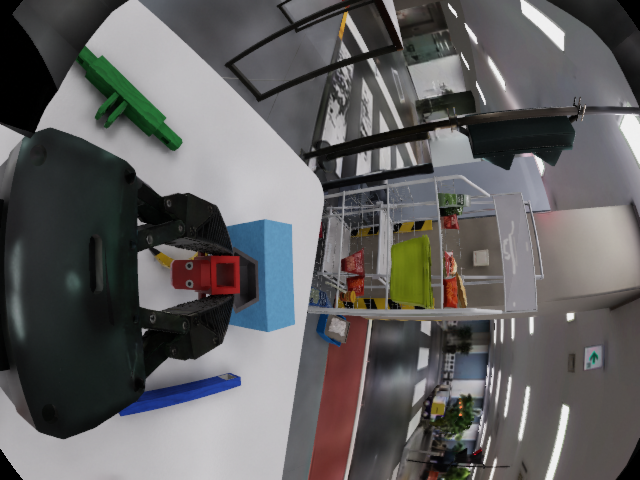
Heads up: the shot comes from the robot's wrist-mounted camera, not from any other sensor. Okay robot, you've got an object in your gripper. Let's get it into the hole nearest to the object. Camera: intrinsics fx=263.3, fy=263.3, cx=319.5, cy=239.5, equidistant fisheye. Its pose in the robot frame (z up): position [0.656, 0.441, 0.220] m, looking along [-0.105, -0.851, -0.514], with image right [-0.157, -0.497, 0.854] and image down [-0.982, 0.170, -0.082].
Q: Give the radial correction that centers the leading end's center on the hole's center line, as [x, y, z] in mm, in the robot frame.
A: [-5.8, 1.5, -10.8]
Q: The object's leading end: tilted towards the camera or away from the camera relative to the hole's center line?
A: Towards
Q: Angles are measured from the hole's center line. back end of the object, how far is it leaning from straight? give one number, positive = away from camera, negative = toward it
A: +10.2°
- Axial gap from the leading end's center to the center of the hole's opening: 23.7 mm
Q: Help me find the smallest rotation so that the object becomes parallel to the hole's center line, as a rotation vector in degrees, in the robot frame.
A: [10, -2, 0]
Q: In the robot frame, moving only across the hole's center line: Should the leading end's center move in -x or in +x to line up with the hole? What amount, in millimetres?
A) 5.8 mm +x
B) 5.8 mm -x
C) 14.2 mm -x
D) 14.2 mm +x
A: B
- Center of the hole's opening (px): [242, 280]
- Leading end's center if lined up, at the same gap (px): [221, 281]
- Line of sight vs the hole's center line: 48.4°
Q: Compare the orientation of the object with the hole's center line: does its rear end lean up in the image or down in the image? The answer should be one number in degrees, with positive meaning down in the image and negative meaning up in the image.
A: -0.7
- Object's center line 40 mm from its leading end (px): [182, 274]
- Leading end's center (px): [229, 274]
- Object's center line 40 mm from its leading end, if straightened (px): [186, 275]
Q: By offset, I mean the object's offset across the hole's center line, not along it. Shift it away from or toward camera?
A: Away
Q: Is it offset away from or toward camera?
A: Toward
